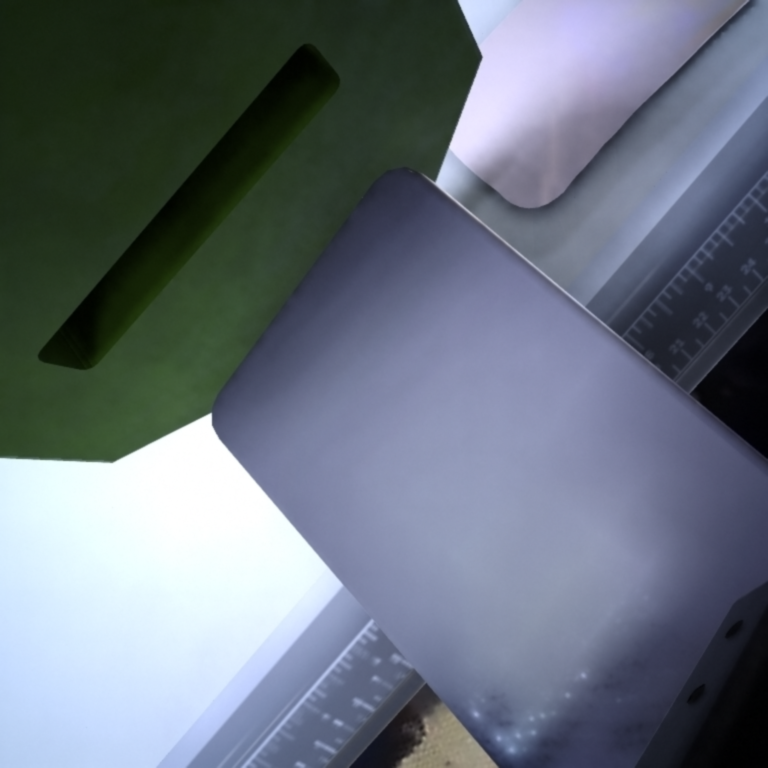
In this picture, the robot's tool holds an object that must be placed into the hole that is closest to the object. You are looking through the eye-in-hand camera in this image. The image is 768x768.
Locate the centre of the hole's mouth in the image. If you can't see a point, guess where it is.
[188, 221]

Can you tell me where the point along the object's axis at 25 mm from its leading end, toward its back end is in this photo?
[372, 364]

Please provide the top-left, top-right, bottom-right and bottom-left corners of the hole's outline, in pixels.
[307, 37], [344, 82], [90, 371], [32, 360]

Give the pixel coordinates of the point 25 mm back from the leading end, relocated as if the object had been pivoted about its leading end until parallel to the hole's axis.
[367, 368]

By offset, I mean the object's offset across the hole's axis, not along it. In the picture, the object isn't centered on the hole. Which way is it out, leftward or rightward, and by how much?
Rightward, 8 mm

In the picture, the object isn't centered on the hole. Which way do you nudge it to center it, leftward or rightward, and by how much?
Leftward, 8 mm

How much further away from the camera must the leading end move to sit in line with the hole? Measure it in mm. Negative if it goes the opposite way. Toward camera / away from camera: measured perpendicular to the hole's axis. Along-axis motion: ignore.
-34

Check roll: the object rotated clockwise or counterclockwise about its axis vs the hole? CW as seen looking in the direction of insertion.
counterclockwise

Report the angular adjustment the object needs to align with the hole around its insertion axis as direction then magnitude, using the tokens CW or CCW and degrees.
CW 7

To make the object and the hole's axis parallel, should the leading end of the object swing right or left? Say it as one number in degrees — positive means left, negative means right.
-3

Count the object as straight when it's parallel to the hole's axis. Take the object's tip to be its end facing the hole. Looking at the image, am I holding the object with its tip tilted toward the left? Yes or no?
Yes
